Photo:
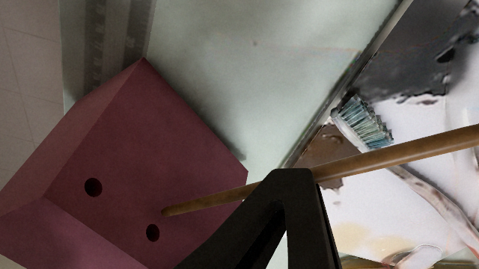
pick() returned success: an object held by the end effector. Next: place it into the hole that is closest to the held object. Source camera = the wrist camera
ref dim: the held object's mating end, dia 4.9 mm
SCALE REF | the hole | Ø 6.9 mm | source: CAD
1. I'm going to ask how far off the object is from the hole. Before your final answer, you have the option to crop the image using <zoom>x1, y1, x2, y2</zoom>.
<zoom>120, 169, 220, 269</zoom>
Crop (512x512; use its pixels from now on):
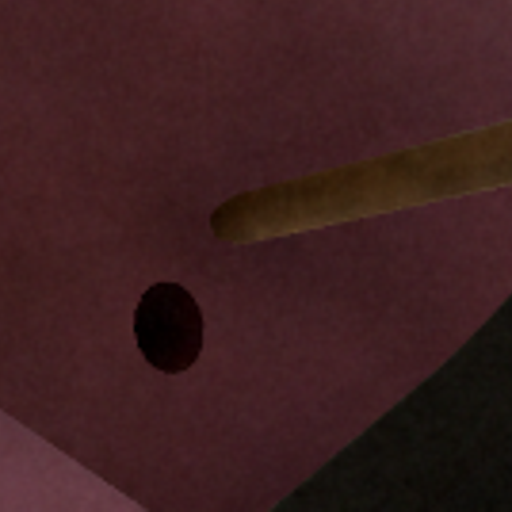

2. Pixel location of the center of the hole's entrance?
(169, 327)

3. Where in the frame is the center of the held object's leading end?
(220, 224)

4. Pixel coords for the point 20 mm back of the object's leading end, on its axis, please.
(435, 170)

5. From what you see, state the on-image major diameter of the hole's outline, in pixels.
92 px

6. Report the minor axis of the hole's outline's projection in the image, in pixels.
69 px

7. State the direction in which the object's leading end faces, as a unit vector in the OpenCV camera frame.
[-0.89, 0.28, 0.36]

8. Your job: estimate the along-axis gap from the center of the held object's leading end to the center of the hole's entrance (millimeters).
1.7 mm

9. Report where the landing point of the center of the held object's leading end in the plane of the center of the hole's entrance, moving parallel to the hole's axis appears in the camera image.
(205, 228)

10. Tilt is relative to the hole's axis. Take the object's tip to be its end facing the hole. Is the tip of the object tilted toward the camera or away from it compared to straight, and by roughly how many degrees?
Toward the camera, 9°

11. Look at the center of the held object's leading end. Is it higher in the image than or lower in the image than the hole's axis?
higher

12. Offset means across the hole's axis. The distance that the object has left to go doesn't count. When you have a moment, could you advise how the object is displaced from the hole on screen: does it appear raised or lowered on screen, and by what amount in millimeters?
Raised, 6.4 mm

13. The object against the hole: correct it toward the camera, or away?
toward the camera

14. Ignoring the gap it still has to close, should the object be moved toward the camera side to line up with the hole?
Yes
